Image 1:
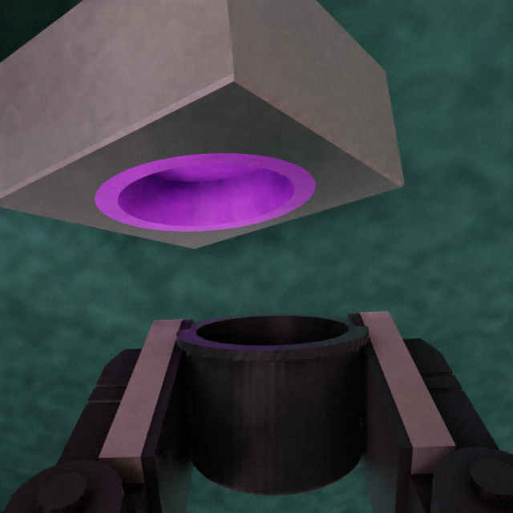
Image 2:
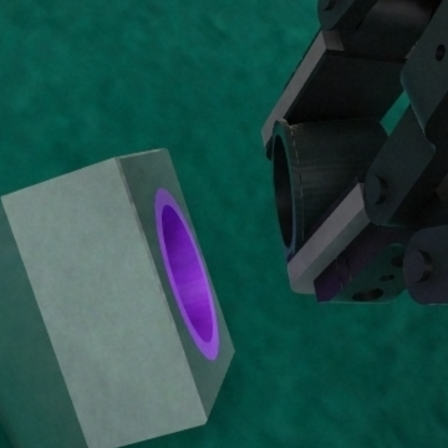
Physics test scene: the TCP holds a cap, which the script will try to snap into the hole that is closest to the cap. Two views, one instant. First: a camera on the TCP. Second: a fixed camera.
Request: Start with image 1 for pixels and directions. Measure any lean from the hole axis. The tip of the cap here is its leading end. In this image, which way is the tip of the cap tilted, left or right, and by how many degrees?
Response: Right, 3 degrees
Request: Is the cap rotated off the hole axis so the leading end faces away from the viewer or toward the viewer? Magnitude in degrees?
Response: toward, 17°
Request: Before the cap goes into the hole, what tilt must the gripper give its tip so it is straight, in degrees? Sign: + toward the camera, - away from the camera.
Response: -17°
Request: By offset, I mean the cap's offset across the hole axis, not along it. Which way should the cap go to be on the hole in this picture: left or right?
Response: left
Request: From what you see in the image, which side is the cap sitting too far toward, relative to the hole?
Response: The right
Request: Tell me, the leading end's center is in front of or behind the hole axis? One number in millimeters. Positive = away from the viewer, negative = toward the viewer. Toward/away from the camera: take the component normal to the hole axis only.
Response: -6
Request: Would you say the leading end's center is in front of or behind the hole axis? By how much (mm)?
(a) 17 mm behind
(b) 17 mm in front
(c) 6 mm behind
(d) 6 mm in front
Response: d
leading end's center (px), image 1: [272, 328]
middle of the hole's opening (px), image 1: [207, 199]
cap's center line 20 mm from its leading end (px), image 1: [275, 445]
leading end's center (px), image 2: [282, 191]
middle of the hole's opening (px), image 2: [188, 273]
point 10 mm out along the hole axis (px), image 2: [230, 260]
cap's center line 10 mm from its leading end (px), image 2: [327, 187]
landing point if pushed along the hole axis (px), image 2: [173, 226]
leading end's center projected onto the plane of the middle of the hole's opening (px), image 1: [257, 183]
